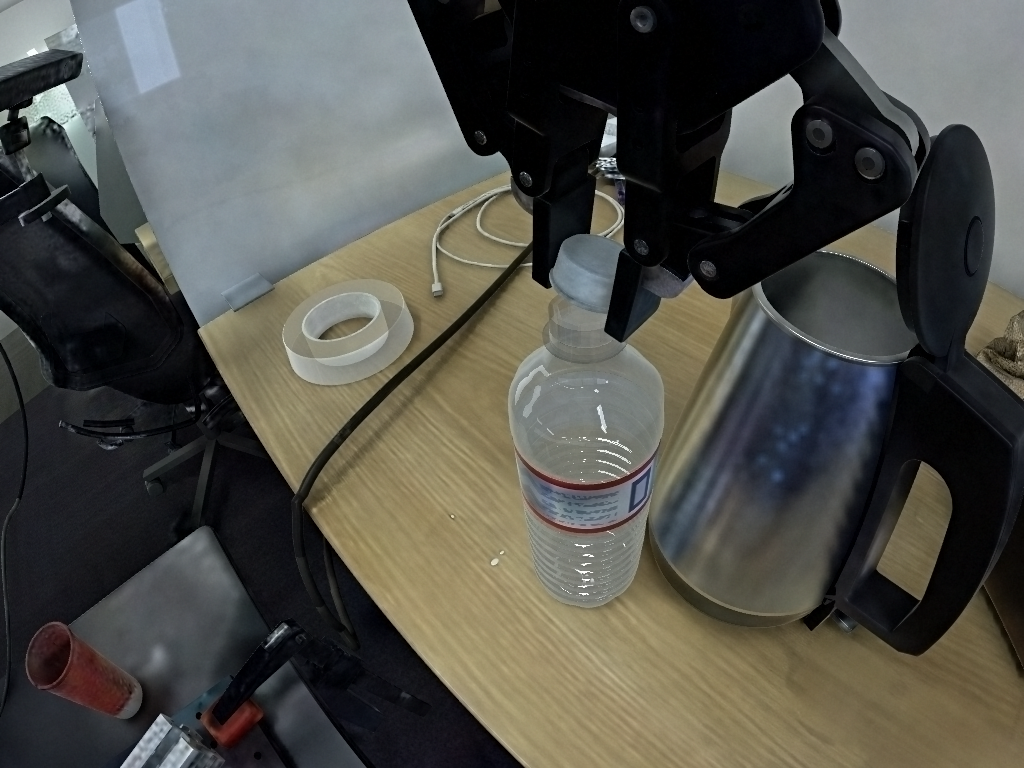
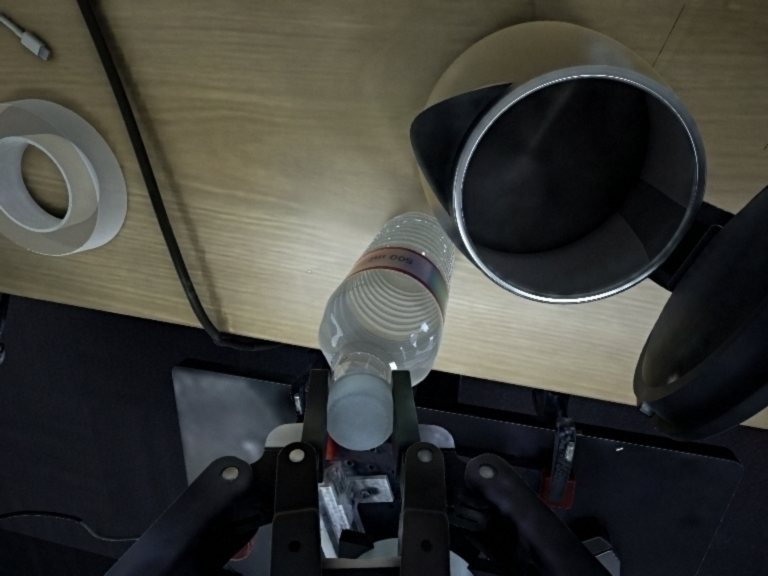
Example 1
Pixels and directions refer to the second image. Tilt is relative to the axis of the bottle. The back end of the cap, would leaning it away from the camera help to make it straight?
Yes
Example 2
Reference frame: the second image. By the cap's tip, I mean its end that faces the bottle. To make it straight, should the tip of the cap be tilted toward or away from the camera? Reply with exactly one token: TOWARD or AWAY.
TOWARD
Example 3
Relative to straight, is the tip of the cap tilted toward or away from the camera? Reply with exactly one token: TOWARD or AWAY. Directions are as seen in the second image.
AWAY
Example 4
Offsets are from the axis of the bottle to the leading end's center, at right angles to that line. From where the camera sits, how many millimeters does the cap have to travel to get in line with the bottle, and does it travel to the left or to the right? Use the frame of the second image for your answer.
3.5 mm, to the left
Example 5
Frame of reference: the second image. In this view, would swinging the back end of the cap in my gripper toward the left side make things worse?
No
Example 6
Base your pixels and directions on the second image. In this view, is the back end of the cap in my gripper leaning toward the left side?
No
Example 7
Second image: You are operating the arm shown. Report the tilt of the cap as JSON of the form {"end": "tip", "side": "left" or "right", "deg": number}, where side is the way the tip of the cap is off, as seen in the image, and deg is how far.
{"end": "tip", "side": "left", "deg": 10}
